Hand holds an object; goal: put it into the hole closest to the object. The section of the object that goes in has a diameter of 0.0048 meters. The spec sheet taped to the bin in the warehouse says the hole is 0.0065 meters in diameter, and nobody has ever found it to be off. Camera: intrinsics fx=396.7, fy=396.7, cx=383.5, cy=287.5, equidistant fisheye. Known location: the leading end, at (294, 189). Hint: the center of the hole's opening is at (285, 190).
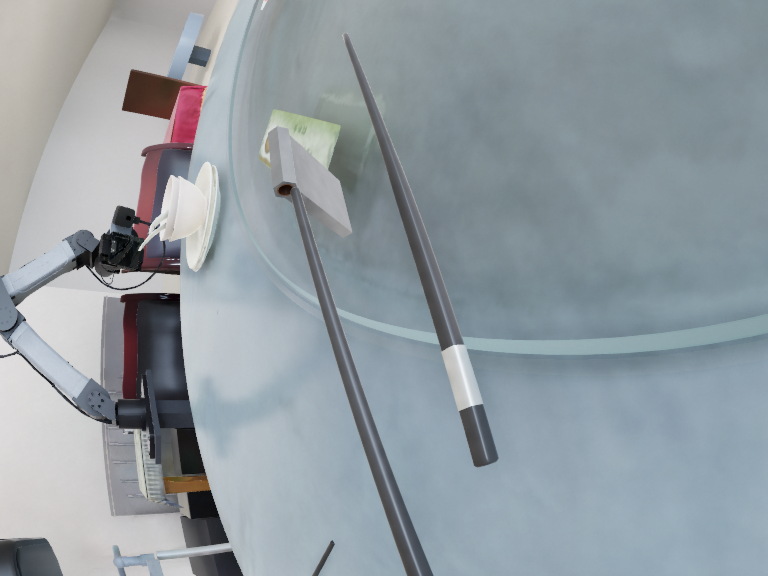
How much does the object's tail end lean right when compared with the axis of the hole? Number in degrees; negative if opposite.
5

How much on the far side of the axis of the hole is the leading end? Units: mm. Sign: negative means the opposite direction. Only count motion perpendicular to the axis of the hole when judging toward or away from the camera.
-0.8

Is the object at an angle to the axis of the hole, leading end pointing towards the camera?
No

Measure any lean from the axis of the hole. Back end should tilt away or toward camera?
away

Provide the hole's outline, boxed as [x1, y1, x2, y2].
[278, 184, 293, 195]

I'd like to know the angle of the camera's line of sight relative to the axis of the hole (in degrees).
48°

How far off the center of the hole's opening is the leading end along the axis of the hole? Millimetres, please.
1.2 mm

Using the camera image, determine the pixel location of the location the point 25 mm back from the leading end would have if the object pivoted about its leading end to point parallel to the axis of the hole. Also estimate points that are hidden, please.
(301, 235)

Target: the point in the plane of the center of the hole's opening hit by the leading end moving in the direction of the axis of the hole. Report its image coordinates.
(294, 187)

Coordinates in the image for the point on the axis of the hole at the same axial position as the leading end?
(286, 192)
